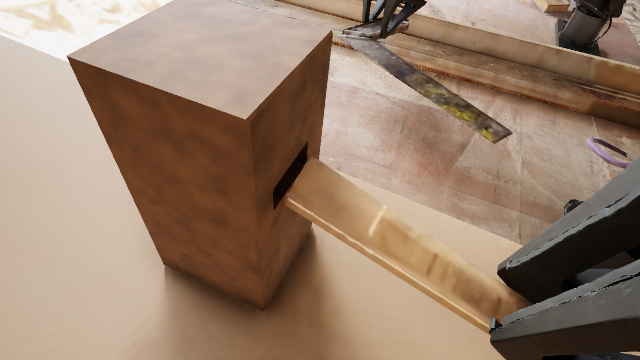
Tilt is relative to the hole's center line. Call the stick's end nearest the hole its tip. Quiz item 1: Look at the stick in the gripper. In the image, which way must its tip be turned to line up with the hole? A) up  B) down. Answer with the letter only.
B
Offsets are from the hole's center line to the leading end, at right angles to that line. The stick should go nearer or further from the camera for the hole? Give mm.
Further, 2.7 mm.
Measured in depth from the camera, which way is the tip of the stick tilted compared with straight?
Toward the camera
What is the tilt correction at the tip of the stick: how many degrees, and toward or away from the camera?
10° away from the camera
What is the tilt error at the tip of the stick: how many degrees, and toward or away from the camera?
10° toward the camera
